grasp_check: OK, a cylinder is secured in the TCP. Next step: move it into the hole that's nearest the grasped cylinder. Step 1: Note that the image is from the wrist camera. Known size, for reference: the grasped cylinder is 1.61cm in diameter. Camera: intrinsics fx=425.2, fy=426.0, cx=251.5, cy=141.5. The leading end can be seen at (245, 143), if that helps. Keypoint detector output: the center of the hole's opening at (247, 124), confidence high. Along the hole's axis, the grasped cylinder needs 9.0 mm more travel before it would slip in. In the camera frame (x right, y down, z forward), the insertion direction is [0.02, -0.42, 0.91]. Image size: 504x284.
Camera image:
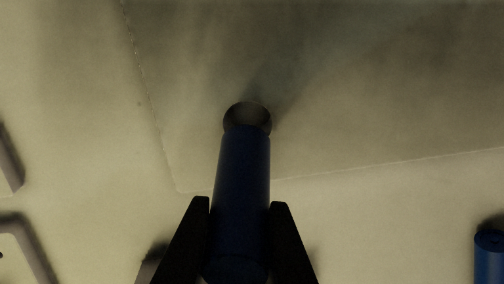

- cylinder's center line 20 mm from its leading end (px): (242, 187)
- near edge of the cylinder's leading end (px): (247, 123)
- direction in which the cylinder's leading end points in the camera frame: [0.04, -0.63, 0.77]
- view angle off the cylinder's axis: 40 degrees
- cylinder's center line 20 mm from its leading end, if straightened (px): (243, 173)
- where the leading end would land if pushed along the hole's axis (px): (246, 131)
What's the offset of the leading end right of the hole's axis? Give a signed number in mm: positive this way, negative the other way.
-0.1
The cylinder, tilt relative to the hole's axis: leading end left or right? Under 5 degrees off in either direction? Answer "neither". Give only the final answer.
neither
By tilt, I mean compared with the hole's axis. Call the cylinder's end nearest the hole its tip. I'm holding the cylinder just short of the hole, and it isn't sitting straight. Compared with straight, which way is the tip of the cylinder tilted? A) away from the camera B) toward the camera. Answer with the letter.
B
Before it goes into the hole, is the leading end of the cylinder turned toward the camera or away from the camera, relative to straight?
toward
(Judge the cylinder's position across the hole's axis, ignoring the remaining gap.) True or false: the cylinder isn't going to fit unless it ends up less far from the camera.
True
